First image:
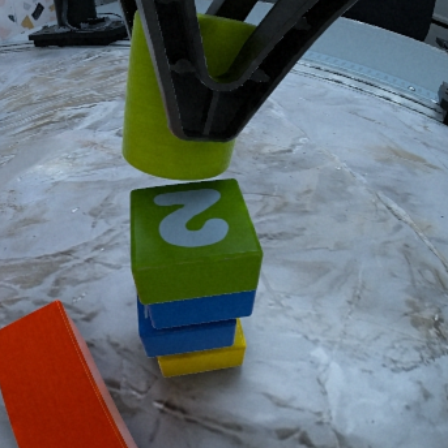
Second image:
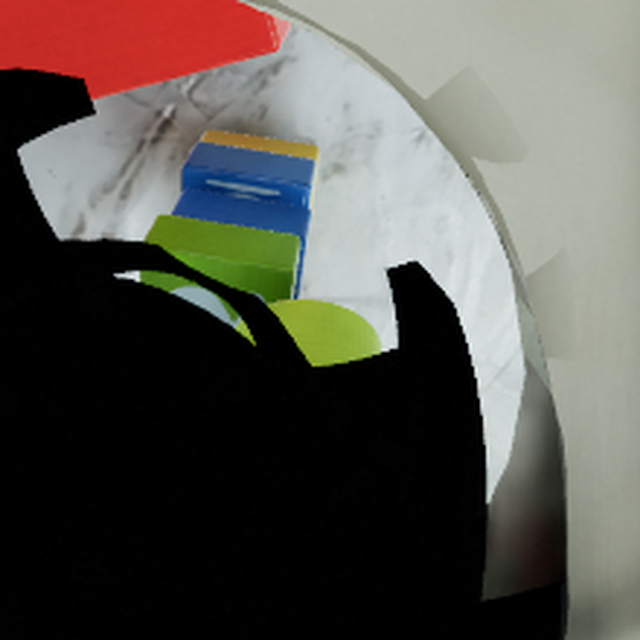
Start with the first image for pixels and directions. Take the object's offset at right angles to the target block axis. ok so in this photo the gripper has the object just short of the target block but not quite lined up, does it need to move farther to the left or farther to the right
farther to the right
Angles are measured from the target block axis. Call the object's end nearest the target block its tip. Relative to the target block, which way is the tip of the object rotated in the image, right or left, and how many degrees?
Left, 11 degrees
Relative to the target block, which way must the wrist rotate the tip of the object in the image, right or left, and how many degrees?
Right, 11 degrees
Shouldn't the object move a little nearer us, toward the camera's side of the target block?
Yes
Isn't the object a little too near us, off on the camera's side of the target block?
No
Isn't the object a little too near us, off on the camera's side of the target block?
No
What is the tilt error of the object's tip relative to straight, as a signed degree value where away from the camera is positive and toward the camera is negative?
-7°
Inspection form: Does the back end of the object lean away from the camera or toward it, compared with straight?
The back end leans 7° away from the camera.
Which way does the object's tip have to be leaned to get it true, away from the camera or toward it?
Away
